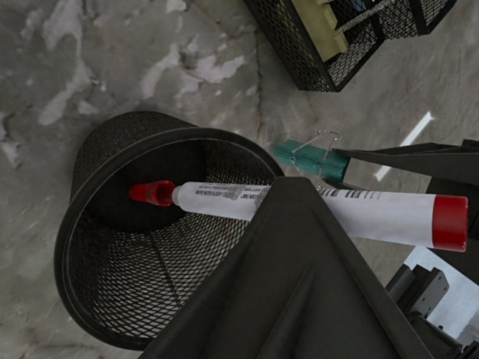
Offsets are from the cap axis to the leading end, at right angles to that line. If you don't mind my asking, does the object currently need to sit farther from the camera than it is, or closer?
farther

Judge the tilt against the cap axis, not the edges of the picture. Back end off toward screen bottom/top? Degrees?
Toward screen bottom, 2°

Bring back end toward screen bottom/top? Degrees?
Toward screen top, 2°

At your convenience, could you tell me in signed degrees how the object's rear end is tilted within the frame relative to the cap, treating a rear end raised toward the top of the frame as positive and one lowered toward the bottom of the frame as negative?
-2°

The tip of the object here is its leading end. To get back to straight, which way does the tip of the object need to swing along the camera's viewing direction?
Away from the camera

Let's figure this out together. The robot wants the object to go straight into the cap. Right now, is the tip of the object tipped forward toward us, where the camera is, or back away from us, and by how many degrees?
Forward toward us, 2 degrees.

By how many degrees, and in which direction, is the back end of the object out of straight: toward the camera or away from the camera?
2°, away from the camera
